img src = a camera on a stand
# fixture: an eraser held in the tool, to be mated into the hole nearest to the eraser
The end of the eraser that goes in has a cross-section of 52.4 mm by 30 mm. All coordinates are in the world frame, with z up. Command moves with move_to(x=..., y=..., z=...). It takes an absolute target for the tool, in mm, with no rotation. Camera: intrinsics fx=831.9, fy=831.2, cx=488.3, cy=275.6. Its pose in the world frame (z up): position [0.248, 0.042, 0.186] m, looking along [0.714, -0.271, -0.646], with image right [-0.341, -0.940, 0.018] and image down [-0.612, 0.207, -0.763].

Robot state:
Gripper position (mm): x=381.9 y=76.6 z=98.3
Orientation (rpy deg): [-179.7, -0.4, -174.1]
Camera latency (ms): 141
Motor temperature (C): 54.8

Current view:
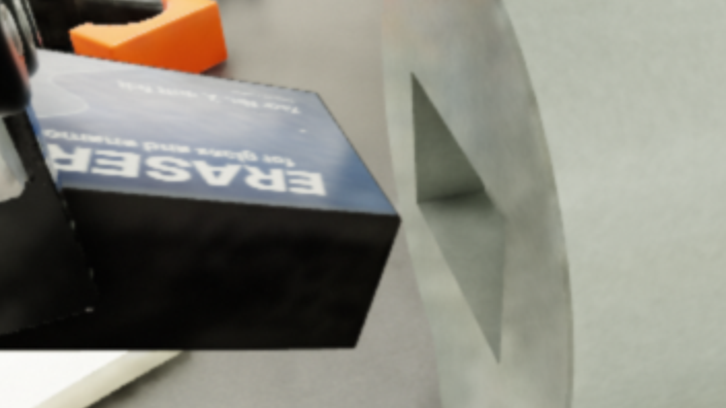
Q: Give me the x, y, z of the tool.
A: x=381.9 y=76.6 z=98.3
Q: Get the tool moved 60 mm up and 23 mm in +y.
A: move_to(x=381.9, y=99.6, z=158.3)
